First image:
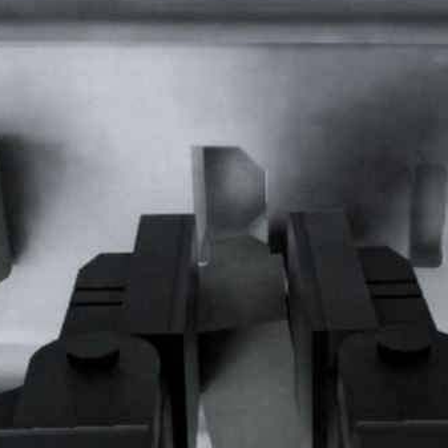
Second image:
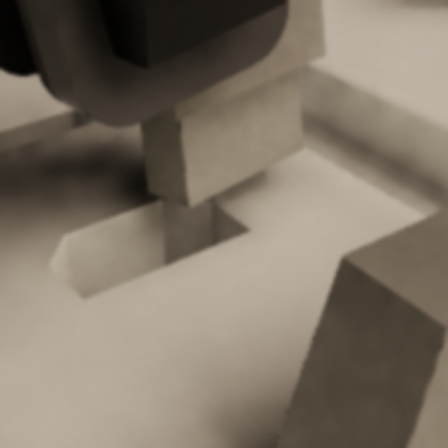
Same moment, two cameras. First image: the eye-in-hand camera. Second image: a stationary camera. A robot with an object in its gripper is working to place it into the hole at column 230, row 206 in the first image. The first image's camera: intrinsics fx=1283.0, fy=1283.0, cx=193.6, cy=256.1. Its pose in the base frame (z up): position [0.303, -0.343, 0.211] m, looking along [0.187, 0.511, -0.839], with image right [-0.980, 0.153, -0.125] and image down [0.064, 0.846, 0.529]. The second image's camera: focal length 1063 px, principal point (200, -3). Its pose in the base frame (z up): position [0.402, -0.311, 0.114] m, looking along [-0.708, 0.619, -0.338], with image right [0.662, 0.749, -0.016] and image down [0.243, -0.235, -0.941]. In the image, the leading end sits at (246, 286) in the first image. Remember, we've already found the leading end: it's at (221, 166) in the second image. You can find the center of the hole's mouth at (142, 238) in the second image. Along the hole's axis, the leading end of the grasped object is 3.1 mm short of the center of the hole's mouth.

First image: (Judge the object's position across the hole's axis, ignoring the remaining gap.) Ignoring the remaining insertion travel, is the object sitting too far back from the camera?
Yes.
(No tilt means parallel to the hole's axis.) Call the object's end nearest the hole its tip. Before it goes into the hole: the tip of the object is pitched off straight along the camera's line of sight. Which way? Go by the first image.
Away from the lens
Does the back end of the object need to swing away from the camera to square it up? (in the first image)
Yes
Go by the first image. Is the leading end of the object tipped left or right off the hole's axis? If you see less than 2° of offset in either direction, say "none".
Left
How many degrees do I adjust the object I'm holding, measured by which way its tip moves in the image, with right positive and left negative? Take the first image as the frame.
6°
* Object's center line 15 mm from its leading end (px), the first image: (248, 346)
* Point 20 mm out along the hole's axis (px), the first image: (214, 285)
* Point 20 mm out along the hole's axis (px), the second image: (134, 46)
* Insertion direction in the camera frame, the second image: [0.02, 0.94, 0.34]
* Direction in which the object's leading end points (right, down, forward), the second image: [0.10, 0.96, 0.26]
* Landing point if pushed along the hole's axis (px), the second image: (221, 193)
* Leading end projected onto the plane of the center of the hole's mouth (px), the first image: (248, 274)
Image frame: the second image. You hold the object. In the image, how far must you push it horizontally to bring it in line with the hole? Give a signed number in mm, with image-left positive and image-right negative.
+8.0 mm
